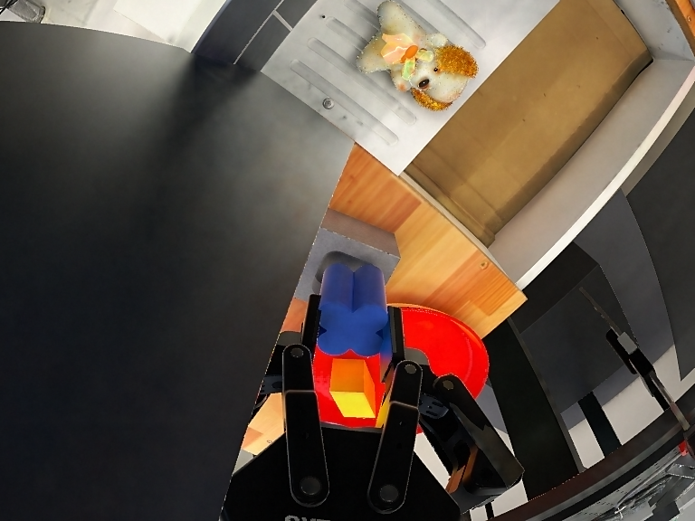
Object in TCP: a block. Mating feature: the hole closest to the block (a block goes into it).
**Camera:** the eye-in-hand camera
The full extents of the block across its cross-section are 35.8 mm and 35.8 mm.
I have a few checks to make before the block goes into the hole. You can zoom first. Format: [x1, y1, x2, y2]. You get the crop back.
[270, 210, 440, 380]
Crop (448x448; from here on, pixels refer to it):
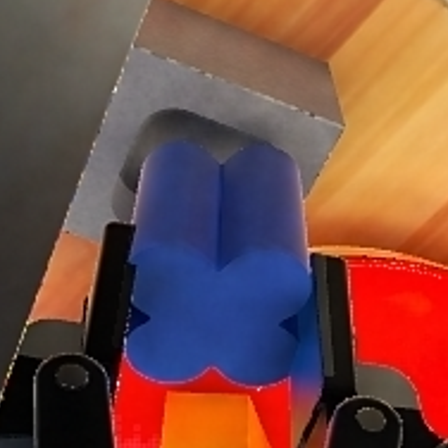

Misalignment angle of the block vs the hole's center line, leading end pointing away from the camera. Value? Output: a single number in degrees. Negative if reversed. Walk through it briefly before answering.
If it were straight, the block would be seen about 33° from end-on
It's seen about 34° from end-on
Its back end leans 34 - 33 = 1° away from the camera, so its leading end points towards the camera
Final answer: -1

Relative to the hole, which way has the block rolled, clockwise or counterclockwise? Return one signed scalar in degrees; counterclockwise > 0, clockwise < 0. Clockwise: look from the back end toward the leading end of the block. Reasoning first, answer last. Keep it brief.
Across its leading end, its midline runs from (141, 206) to (296, 212)
Matched to the hole, that would run from (146, 183) to (289, 234)
So it's rolled about 21° counterclockwise
Final answer: +21

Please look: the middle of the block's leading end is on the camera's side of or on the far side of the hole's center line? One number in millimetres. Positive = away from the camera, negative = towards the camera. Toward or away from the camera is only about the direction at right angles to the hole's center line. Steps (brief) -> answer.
Leading end at (219, 209), hole at (195, 186)
Gap along the axis ≈ 11.1 mm
Pushed straight in, it lands at (219, 184)
Its miss has a component of 2.6 px towards the camera
Scale that way ≈ 3.54 px/mm
Offset = 2.6 / 3.54 = 0.7 mm
Final answer: -0.7

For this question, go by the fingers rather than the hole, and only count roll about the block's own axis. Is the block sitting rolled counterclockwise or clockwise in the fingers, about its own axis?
Counterclockwise

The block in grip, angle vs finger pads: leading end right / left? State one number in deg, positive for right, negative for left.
0

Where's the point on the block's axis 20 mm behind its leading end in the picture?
(217, 262)

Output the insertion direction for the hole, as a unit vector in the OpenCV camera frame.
[0.02, -0.47, 0.88]

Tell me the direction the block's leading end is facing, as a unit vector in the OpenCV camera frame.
[0.03, -0.48, 0.87]

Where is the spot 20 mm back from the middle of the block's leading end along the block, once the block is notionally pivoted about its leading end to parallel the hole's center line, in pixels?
(218, 261)

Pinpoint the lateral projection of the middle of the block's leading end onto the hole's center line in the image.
(194, 211)
